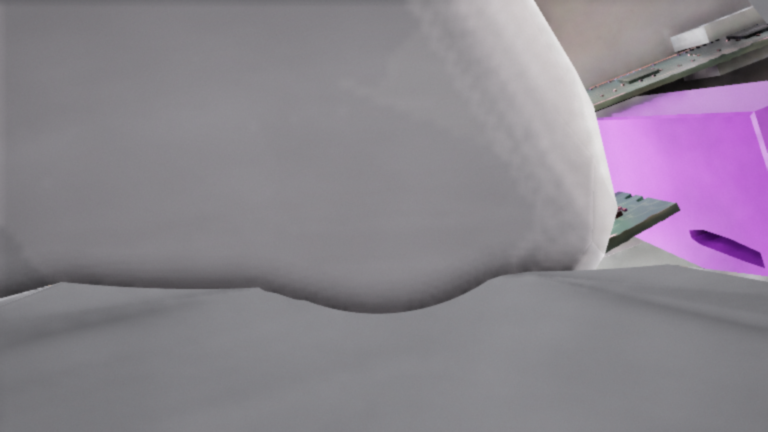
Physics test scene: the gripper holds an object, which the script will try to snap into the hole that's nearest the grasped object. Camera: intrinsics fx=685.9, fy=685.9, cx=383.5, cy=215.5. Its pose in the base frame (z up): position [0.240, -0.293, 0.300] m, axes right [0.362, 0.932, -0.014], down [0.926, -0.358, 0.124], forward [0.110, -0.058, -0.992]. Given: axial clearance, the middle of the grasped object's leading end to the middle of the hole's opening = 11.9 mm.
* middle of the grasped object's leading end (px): [646, 199]
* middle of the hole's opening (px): [722, 244]
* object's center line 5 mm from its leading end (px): [625, 210]
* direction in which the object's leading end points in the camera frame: [0.87, -0.49, -0.03]
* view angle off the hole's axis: 70°
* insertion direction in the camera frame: [0.93, -0.36, -0.06]
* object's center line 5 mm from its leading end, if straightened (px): [624, 207]
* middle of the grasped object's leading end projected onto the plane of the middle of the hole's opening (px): [699, 179]
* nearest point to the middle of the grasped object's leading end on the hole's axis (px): [669, 264]

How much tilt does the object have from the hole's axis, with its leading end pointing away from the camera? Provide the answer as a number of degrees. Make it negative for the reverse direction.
0

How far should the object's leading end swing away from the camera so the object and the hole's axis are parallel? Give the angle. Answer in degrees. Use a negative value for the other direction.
0

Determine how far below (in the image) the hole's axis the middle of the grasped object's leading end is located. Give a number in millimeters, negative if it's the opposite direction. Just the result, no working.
-14.6

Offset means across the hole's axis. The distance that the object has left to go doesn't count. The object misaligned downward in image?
No

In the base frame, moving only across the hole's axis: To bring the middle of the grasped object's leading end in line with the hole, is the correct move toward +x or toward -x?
+x

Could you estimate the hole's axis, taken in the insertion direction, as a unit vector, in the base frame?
[0.00, 1.00, 0.00]

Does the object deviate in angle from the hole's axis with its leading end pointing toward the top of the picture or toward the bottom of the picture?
up

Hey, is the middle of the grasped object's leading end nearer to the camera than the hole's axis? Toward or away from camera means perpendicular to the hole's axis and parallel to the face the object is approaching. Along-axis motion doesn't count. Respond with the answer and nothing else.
yes

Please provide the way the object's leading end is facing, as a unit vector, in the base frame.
[-0.15, 0.99, -0.04]
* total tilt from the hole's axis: 9°
